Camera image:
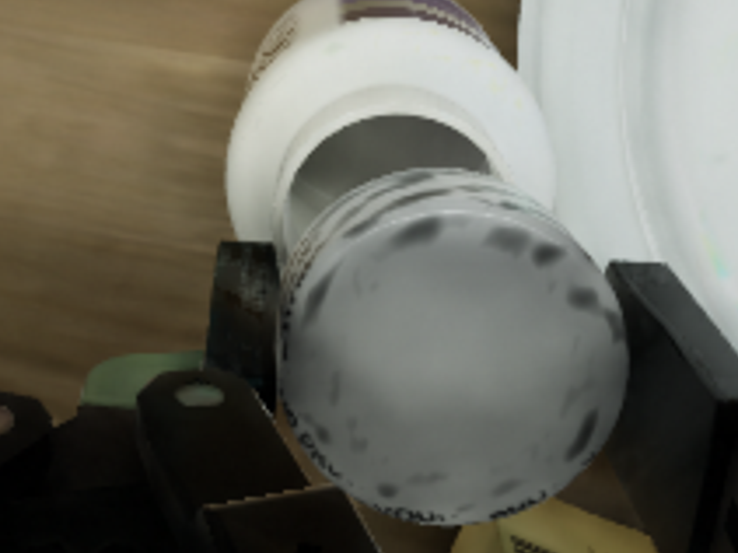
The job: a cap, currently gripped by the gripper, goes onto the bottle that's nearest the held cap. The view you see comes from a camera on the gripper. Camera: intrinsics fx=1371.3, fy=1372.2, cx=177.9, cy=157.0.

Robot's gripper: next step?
Tilt the cap's tail end 3 degrees left, pivoting on its leading end. Shift the cap 2.1 mm left and 10.7 mm towards the camera. Then guide it straight on.
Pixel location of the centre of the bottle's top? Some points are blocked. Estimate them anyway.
(396, 225)
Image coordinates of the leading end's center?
(432, 316)
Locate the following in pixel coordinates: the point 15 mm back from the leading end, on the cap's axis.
(450, 362)
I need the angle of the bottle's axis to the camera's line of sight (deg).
16 degrees
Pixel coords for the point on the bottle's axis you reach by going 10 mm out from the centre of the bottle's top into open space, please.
(400, 248)
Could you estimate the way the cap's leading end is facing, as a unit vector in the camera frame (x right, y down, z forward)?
[0.05, -0.23, 0.97]
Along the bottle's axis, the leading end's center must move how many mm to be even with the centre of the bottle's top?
5.4 mm
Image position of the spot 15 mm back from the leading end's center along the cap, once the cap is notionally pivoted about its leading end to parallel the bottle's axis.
(442, 362)
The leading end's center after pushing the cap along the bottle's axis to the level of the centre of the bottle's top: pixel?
(429, 302)
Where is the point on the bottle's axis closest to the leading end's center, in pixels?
(398, 237)
